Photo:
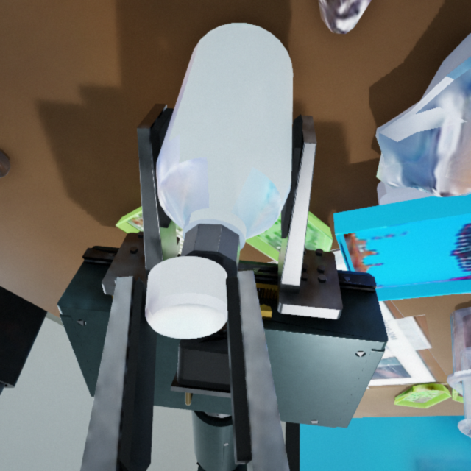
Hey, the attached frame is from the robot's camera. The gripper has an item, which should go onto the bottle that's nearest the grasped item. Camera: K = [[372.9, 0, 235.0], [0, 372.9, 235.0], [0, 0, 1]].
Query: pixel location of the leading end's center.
(188, 279)
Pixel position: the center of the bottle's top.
(208, 266)
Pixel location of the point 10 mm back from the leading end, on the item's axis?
(188, 312)
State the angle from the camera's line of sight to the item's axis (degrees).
56°
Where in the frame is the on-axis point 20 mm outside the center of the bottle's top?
(197, 333)
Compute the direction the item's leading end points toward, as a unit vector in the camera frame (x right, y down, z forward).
[-0.08, -0.76, 0.64]
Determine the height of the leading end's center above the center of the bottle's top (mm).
5 mm
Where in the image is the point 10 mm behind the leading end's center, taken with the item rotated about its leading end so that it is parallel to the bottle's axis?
(181, 313)
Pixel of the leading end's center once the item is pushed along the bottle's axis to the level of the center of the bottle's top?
(191, 264)
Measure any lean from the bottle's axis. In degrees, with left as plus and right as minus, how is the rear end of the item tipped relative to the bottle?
-10°
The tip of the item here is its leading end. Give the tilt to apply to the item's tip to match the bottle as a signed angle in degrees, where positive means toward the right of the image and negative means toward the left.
+10°
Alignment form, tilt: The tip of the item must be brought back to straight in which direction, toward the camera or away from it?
The tip must be brought back 5° toward the camera.
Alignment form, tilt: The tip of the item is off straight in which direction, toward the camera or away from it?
The tip is off straight by 5° away from the camera.
